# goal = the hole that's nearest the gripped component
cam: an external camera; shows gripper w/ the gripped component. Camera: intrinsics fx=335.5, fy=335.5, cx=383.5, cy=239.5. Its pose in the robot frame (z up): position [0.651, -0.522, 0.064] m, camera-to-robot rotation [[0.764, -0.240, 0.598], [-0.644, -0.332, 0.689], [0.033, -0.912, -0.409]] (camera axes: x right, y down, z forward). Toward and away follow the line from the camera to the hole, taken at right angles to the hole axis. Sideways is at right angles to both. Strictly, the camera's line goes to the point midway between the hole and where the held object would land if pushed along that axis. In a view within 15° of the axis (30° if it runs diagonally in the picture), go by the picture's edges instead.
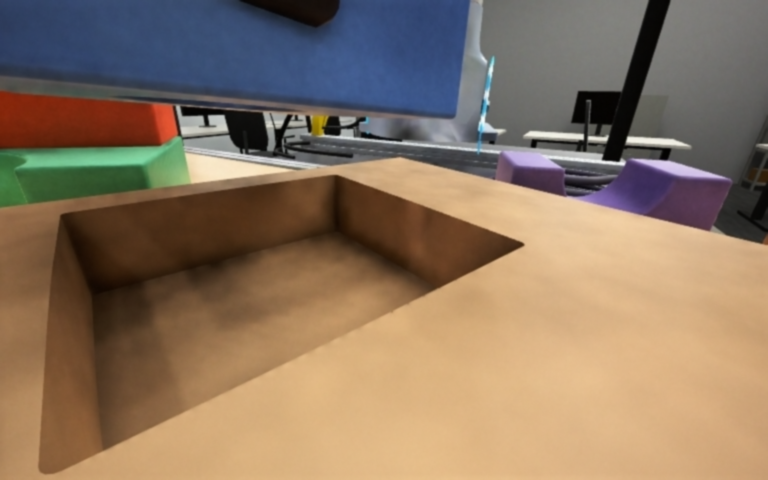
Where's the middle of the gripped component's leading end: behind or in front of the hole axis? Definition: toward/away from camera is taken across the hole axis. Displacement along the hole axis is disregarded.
behind
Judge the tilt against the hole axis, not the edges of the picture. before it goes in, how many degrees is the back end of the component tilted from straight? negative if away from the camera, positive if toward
-4.6°
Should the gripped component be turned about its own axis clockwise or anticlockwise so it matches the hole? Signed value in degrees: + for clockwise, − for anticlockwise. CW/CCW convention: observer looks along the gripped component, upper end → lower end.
-2.5
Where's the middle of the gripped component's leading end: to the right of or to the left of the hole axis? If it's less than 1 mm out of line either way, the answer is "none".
left
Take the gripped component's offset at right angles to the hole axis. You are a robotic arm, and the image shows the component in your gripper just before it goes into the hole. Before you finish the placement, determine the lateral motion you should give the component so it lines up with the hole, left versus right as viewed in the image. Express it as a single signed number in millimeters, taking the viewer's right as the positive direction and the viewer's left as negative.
+10.2 mm
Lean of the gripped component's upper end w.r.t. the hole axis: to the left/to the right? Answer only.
right
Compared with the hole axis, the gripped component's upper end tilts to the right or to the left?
right
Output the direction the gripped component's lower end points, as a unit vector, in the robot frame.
[-0.08, -0.06, -0.99]
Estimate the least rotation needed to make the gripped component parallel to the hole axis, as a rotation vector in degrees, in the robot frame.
[3, -5, 0]
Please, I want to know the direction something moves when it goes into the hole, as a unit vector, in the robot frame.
[0.00, 0.00, -1.00]
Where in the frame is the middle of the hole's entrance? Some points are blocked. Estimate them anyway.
[282, 228]
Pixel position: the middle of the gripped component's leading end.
[218, 105]
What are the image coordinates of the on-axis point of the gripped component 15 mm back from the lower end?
[211, 28]
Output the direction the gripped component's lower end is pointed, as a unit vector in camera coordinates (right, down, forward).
[-0.06, 0.95, 0.32]
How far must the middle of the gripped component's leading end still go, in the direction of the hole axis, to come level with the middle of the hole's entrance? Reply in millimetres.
24.9 mm
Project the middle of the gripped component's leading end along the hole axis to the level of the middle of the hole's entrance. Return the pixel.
[234, 210]
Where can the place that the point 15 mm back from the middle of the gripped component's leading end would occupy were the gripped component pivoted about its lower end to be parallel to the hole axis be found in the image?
[205, 26]
